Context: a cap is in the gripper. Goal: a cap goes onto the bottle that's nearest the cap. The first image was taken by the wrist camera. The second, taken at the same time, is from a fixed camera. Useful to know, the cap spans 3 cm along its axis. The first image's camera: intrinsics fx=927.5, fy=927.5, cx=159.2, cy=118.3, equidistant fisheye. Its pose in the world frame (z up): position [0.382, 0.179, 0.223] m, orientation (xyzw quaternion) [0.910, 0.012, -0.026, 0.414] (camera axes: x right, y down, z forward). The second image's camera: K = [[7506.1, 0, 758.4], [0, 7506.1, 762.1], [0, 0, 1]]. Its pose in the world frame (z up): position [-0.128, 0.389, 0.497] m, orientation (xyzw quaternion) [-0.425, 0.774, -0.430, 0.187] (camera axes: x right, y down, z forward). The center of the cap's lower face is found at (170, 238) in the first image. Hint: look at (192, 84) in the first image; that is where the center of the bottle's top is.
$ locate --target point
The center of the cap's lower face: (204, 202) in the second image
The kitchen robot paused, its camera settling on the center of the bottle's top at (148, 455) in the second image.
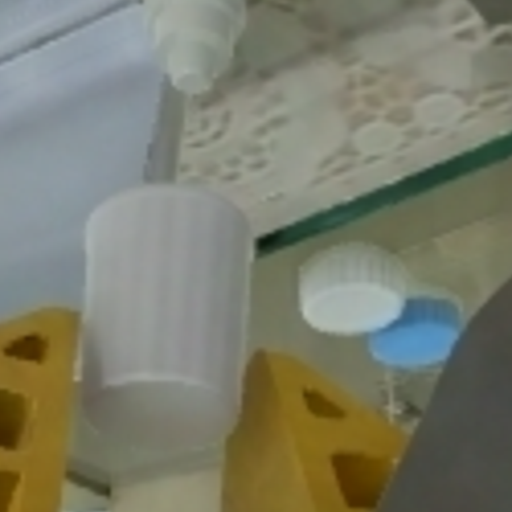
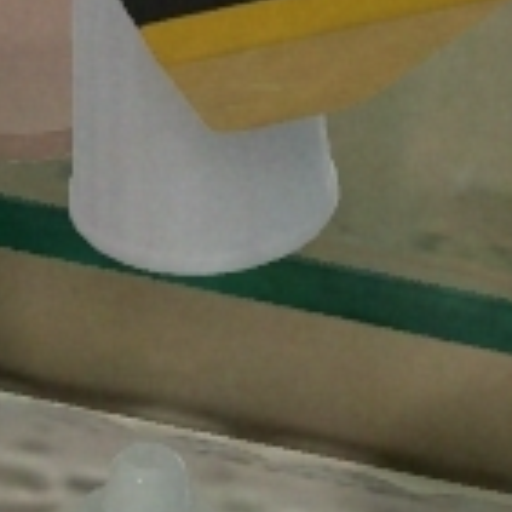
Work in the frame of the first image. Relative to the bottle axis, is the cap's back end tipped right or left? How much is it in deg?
0 deg

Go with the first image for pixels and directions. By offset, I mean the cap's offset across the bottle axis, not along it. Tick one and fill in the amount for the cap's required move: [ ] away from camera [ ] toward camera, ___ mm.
Toward camera, 3.7 mm

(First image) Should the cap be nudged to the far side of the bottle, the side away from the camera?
No

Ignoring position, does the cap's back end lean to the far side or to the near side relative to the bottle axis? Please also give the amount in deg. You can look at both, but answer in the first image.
near side, 6 deg

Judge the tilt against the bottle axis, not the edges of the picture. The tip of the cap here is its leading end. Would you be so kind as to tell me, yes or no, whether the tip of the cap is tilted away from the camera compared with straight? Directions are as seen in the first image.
Yes

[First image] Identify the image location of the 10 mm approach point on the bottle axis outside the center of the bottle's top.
(190, 131)

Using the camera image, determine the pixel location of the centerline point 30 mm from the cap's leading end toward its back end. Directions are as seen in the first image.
(159, 419)

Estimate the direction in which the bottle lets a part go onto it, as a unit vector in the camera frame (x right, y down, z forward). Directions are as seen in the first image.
[0.06, -0.75, 0.66]

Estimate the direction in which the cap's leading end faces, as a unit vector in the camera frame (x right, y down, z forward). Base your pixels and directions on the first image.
[0.05, -0.68, 0.73]

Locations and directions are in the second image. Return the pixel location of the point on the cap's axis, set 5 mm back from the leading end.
(200, 156)

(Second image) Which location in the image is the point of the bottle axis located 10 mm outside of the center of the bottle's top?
(151, 365)

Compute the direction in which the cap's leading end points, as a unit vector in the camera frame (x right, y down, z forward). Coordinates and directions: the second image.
[0.02, 0.79, 0.61]

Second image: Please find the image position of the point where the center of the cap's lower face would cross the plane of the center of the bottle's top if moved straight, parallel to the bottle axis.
(193, 456)

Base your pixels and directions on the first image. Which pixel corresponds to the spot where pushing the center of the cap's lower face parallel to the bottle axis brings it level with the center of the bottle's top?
(178, 98)
